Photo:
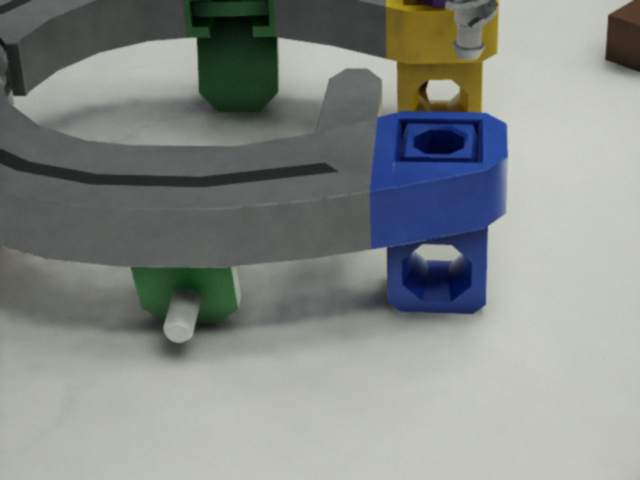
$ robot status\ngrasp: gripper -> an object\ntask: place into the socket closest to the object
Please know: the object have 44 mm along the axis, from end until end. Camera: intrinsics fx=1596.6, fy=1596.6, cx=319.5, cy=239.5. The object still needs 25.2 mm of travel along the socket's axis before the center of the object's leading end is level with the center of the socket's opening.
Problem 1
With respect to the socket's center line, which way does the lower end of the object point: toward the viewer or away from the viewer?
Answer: toward
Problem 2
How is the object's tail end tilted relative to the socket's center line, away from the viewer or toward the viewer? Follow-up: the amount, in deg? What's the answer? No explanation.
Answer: 3 degrees away
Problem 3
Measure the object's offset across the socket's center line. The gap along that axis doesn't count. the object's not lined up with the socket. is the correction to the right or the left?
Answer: to the left
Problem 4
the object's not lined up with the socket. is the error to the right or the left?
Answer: to the right
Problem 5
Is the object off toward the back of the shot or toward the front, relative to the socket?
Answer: Toward the front
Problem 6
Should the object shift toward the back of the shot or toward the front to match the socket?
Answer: Toward the back
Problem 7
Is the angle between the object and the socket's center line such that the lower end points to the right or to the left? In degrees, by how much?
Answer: 3 degrees left
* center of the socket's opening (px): (438, 139)
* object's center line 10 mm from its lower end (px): (470, 14)
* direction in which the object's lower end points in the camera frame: [-0.02, 0.87, 0.50]
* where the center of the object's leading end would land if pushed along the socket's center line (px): (466, 154)
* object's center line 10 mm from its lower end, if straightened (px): (468, 15)
